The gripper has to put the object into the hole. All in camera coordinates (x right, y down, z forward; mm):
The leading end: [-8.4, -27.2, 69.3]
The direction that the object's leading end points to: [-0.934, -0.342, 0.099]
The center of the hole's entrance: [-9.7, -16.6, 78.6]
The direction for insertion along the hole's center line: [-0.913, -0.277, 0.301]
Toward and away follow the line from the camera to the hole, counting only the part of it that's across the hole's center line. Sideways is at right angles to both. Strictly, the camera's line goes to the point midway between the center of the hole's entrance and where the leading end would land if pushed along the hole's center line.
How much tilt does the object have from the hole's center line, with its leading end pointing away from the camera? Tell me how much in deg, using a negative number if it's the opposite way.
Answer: -11
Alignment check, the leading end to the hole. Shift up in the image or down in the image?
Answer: down
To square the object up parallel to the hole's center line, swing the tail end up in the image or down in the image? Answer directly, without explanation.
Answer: up
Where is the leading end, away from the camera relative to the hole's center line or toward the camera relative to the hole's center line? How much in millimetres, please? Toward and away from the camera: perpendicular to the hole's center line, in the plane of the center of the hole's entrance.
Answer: toward, 6.3 mm
